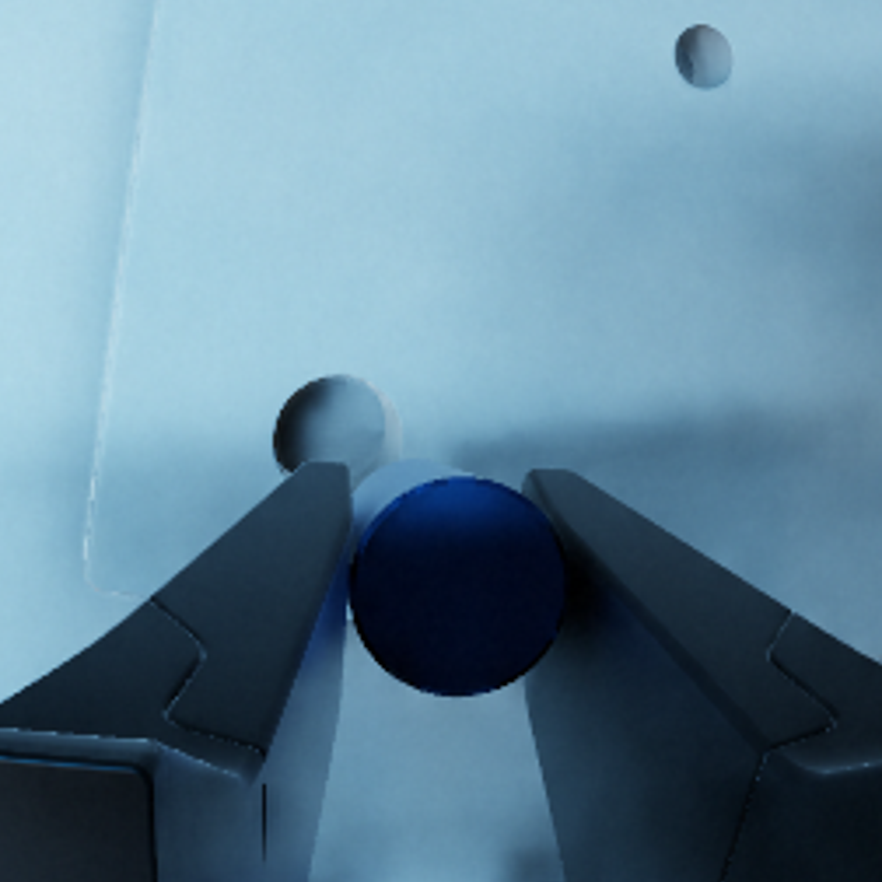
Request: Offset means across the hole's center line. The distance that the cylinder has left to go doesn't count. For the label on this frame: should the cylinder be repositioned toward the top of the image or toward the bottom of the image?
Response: Top
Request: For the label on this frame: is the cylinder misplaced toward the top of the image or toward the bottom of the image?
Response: Bottom
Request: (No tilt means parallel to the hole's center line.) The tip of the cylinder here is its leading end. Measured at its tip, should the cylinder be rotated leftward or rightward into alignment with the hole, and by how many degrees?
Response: Leftward, 6.8°
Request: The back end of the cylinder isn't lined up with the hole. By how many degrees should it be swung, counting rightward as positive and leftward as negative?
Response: +6.8°
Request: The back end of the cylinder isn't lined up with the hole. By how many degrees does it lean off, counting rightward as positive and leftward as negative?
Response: -6.8°
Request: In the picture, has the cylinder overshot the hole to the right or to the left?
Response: It has overshot to the right.
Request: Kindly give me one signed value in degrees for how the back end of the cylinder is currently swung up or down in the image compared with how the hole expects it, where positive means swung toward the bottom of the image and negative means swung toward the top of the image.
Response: -7.6°
